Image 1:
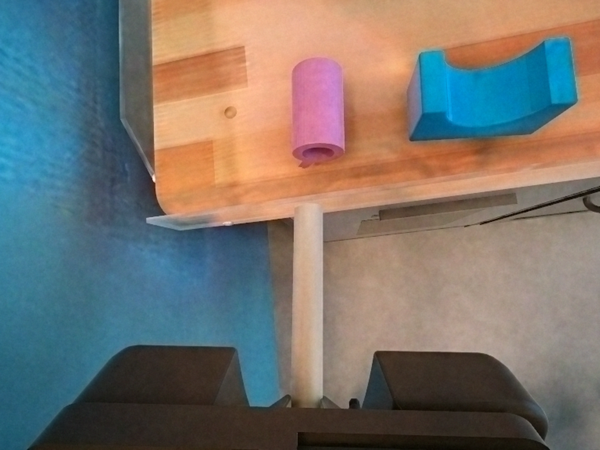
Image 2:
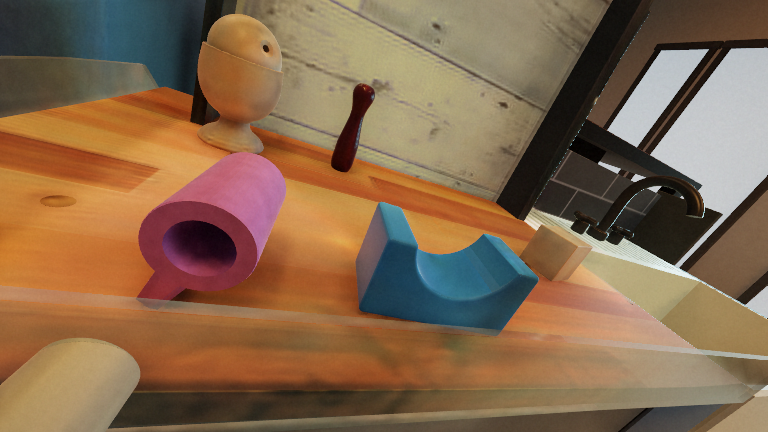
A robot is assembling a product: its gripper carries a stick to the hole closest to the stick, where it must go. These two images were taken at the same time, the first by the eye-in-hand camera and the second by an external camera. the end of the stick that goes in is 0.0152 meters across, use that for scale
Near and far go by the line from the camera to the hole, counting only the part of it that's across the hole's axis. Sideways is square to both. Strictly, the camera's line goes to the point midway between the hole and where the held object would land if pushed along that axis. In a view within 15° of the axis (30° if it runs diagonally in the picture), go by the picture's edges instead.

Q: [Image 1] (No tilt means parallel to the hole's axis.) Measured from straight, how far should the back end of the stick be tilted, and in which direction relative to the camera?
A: 3.1°, away from the camera
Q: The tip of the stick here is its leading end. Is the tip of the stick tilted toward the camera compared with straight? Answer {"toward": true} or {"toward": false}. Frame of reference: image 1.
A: {"toward": false}
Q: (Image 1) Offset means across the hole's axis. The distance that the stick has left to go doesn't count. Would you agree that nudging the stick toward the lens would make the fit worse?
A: No
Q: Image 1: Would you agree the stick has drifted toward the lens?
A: No
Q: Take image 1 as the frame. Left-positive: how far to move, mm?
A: -5.2 mm
